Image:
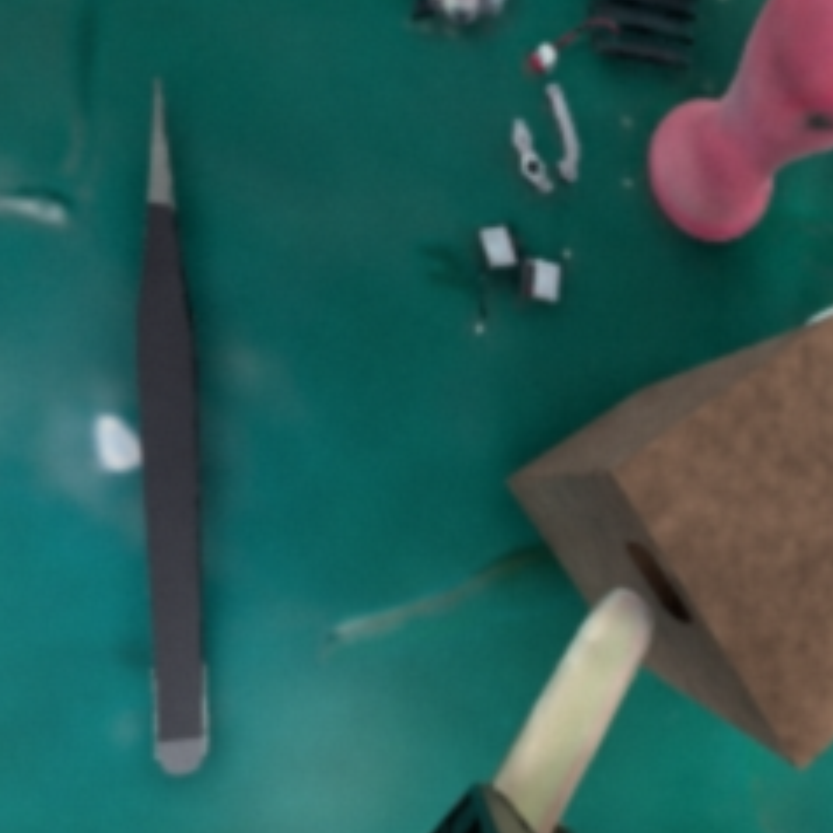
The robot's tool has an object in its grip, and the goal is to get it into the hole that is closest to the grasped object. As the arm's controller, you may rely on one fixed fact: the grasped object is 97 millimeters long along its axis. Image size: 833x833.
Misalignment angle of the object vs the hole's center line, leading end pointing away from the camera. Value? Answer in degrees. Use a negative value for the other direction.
5

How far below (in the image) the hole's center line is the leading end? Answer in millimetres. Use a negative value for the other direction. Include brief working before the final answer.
Leading end at x=635, y=597, hole at x=658, y=582
Gap along the axis ≈ 4.0 mm
Pushed straight in, it lands at x=656, y=581
Its miss has a component of 2.4 px toward the top of the picture
Scale that way ≈ 6.65 px/mm
Offset = 2.4 / 6.65 = 0.4 mm
Final answer: -0.4

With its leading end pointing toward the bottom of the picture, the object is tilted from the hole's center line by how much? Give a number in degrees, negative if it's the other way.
-22

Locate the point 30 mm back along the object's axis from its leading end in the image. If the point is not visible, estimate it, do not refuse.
x=530, y=784

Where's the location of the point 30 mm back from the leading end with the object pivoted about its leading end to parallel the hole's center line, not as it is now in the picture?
x=467, y=726

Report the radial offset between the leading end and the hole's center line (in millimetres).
0.5 mm
